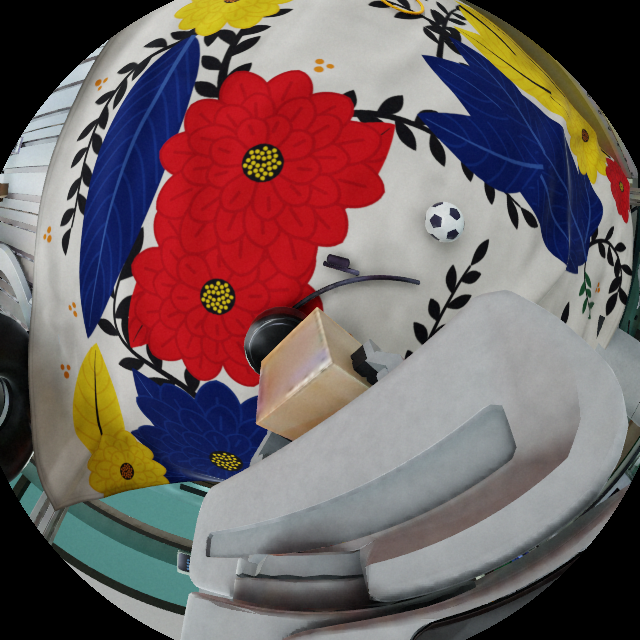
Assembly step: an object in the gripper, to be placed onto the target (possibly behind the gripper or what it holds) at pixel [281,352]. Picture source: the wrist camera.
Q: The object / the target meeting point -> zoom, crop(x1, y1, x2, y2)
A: crop(180, 240, 450, 510)
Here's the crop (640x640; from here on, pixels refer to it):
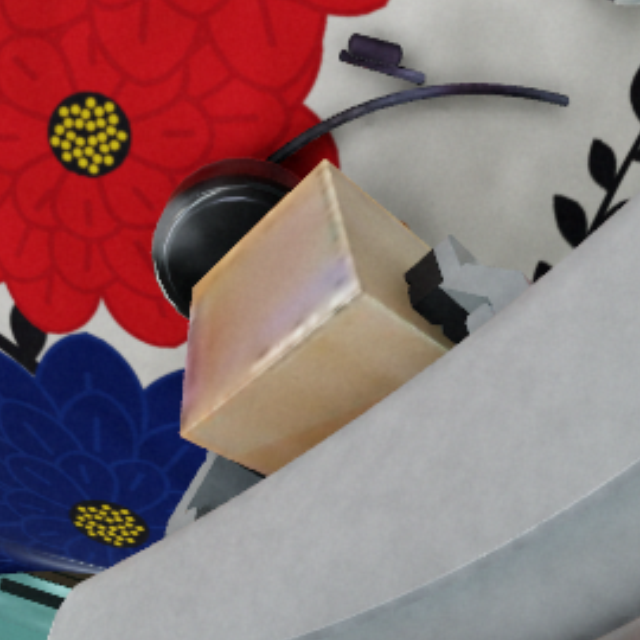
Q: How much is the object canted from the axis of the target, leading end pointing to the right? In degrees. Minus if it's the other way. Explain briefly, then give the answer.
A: Leading end at (325, 278)
50 mm back along its center line: (350, 401)
If it were straight, that would be at (343, 381)
The difference has a component of 7.5 px to the right
At about 4.15 px/mm, that's 7.5 / 4.15 = 1.8 mm
Its rear end leans asin(1.8 / 50) = 2° that way, so its leading end points to the left
Answer: -2
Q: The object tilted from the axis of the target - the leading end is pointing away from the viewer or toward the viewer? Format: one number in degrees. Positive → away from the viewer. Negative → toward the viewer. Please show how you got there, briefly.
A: If it were straight, the object would be seen about 30° from end-on
It's seen about 38° from end-on
Its rear end leans 38 - 30 = 8° away from the viewer, so its leading end points toward the viewer
Answer: -8
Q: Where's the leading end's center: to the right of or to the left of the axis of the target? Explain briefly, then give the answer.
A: Leading end at (325, 278), target at (239, 266)
Gap along the axis ≈ 11.7 mm
Pushed straight on, it lands at (322, 260)
Its miss has a component of 83.3 px to the right
Scale that way ≈ 3.04 px/mm
Offset = 83.3 / 3.04 = 27.4 mm
Answer: Right
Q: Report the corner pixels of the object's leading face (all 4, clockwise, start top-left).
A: (192, 286), (325, 157), (453, 267), (326, 369)
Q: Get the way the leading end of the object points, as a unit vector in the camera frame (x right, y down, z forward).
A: [-0.13, -0.48, 0.87]
